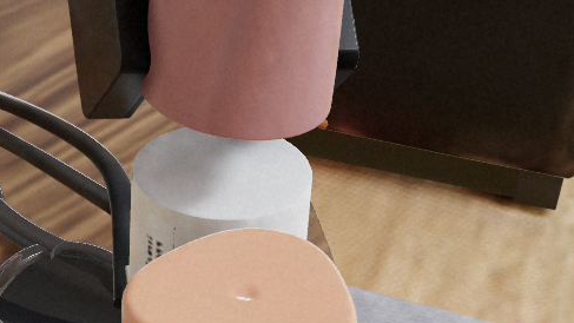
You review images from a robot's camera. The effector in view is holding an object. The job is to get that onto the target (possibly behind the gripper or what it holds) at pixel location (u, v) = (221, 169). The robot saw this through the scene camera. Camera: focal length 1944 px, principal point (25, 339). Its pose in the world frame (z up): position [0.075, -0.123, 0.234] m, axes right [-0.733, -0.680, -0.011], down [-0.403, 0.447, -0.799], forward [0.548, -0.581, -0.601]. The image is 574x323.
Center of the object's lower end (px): (234, 94)
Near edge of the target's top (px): (218, 219)
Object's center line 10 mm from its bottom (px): (244, 31)
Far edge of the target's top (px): (224, 123)
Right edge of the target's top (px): (312, 174)
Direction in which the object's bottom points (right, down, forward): [-0.08, 0.82, 0.57]
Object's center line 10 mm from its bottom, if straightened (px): (238, 31)
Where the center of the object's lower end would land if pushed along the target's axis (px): (229, 178)
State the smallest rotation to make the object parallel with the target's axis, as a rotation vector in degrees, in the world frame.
[-5, 3, 0]
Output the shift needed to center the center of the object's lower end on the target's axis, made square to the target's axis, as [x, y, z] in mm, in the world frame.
[2.3, -1.1, 0.0]
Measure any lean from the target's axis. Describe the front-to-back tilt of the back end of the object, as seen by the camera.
Leaning away from the camera
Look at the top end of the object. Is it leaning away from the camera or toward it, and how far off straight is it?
Away from the camera, 3 degrees
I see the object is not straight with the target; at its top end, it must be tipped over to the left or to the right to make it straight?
It must be tipped to the left.
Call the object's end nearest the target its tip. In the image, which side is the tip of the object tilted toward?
Left
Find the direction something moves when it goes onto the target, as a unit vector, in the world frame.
[0.00, 0.00, -1.00]
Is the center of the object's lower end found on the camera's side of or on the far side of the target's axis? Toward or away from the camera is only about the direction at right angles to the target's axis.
Camera's side
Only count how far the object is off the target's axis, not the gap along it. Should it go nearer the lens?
No
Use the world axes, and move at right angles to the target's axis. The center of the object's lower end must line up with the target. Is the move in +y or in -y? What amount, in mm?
-y, 1.1 mm
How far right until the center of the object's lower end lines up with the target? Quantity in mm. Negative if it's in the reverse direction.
-1.2
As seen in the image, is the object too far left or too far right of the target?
Too far right
